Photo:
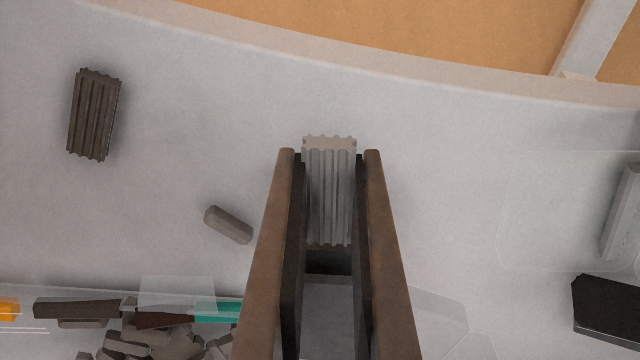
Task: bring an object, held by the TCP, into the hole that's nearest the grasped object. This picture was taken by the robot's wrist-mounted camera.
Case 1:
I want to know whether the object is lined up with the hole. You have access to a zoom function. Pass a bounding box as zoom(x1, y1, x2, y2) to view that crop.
zoom(210, 70, 420, 280)
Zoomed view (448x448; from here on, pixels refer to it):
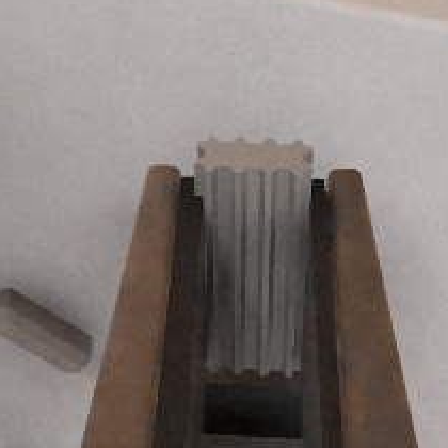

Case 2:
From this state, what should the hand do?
Swing the object's back end 4.3 deg to the far side, pivoting on its leading end. Shift the object 3 mm to the near side. Then slide it straight in.

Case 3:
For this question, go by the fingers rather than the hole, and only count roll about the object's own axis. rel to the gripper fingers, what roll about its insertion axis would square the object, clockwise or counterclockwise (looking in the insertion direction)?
counterclockwise

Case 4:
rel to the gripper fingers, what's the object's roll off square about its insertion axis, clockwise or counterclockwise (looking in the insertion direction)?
clockwise

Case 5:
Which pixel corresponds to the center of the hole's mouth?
(251, 410)

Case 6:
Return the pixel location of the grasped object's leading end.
(251, 356)

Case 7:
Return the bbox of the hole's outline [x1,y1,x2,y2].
[187, 382, 313, 440]

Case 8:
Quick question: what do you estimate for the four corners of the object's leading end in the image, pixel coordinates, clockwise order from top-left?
(203, 335), (302, 341), (300, 378), (199, 372)

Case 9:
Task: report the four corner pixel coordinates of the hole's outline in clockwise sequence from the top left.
(195, 382), (313, 388), (310, 440), (187, 433)

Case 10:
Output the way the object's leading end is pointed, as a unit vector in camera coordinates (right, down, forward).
[0.00, 0.74, 0.67]

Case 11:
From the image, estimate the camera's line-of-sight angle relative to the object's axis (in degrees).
42.0 deg

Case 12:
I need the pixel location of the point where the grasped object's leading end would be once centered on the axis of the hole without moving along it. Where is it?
(251, 373)

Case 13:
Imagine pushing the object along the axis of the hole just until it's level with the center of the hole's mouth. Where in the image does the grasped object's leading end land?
(251, 393)
